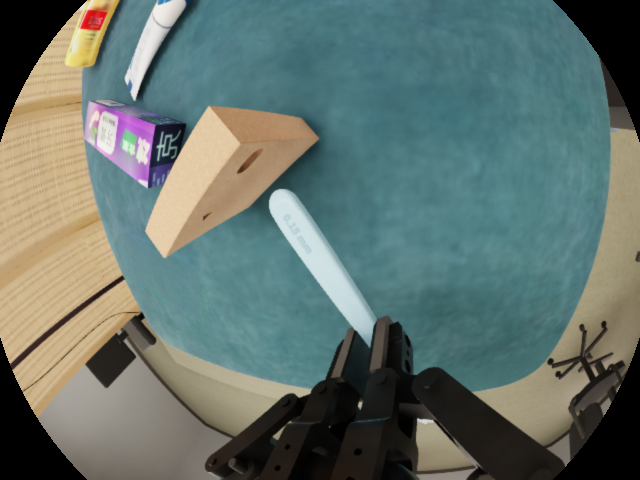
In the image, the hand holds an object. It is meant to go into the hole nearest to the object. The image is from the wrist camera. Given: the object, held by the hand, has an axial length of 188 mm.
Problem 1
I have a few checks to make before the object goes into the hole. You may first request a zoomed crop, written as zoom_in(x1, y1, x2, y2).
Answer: zoom_in(190, 110, 370, 290)
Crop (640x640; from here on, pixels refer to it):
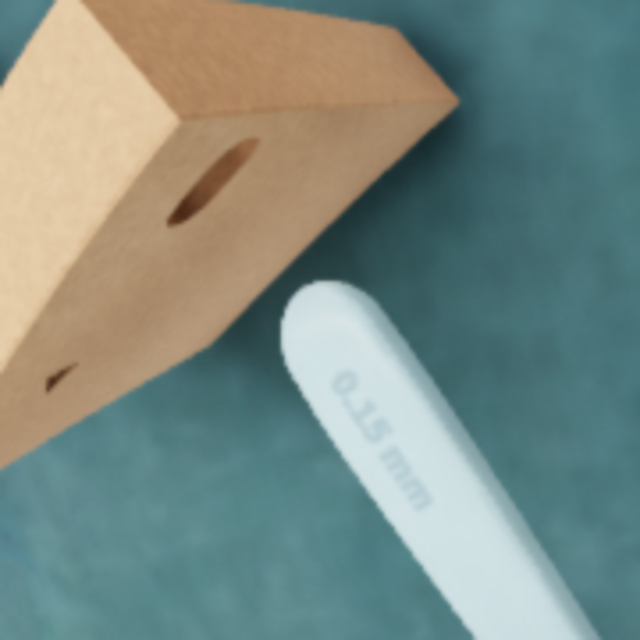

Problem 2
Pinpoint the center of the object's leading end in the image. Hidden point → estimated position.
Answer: (302, 288)

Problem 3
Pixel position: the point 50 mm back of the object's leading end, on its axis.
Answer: (510, 607)

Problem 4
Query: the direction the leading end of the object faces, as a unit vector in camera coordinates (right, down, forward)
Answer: [-0.54, -0.83, -0.15]

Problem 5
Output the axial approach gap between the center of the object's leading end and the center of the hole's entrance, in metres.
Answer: 0.0164 m

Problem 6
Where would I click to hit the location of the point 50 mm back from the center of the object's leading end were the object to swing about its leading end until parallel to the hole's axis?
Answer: (547, 581)

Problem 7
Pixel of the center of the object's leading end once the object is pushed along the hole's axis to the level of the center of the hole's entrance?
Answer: (223, 194)

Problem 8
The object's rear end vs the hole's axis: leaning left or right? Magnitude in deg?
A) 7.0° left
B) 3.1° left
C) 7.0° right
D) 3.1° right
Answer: A

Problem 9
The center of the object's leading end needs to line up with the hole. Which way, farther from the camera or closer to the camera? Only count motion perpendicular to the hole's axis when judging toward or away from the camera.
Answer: Closer

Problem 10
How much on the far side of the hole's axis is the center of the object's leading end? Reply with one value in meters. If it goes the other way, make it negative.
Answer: +0.0071
